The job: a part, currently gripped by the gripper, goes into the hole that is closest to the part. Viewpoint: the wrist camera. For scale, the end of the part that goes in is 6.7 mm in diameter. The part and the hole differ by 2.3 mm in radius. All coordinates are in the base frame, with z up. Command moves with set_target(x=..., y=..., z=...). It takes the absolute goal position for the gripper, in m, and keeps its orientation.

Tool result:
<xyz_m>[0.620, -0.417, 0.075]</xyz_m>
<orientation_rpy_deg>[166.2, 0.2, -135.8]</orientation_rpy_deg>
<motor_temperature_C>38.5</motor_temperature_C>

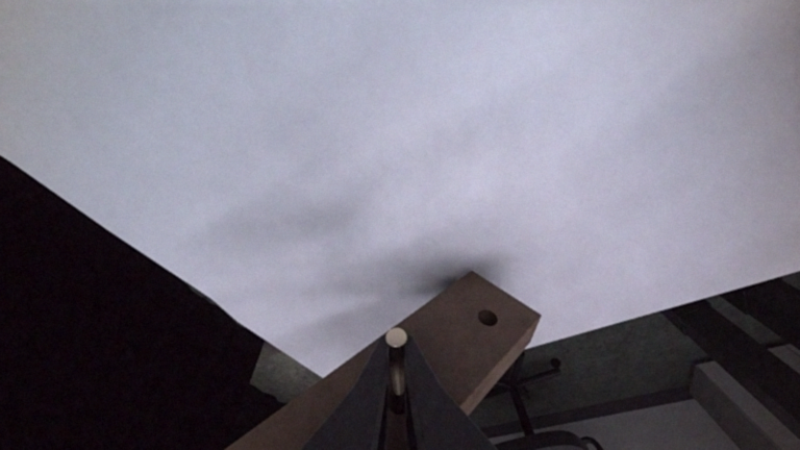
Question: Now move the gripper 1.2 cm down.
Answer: set_target(x=0.620, y=-0.417, z=0.063)
